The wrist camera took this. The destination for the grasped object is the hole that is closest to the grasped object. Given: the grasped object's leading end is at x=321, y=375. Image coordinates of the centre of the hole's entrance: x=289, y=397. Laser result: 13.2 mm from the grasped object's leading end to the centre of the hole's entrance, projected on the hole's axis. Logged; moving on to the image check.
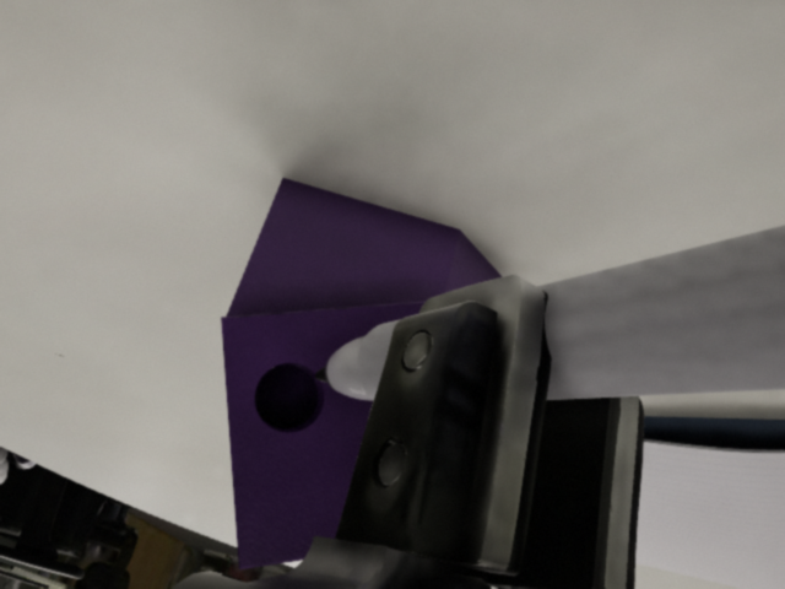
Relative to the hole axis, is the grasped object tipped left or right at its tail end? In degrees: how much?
Right, 24 deg
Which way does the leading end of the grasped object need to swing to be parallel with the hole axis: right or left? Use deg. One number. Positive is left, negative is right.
-24
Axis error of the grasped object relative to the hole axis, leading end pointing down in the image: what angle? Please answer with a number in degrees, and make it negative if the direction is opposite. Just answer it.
+3
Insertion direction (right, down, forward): [-0.20, 0.13, 0.97]
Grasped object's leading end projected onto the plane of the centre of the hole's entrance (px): x=315, y=375
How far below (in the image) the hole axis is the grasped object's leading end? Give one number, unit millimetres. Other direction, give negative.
-5.1
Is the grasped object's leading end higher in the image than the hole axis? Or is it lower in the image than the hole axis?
Higher
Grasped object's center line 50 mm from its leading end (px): x=472, y=353
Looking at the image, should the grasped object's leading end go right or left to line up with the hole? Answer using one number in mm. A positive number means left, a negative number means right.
+6.0
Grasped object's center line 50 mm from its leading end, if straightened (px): x=355, y=369
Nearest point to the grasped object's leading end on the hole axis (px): x=293, y=398
